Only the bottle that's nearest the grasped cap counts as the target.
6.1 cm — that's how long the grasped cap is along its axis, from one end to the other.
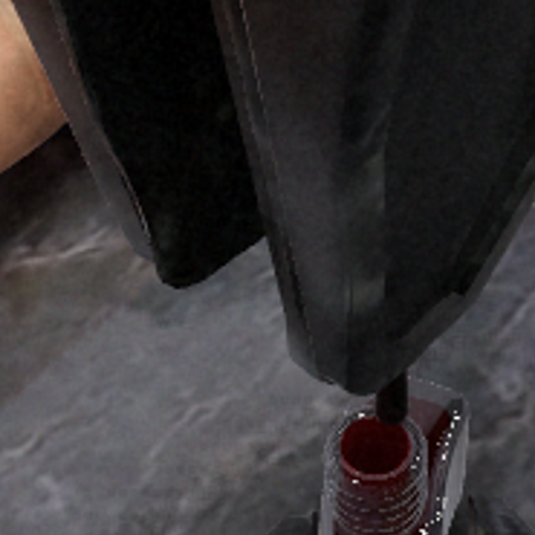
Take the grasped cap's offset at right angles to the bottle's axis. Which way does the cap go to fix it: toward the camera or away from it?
Toward the camera, 2.5 mm.

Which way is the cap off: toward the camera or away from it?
Away from the camera, 2.5 mm.

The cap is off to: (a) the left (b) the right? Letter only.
b

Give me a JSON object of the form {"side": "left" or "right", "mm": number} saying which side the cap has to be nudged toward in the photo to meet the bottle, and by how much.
{"side": "left", "mm": 2.1}
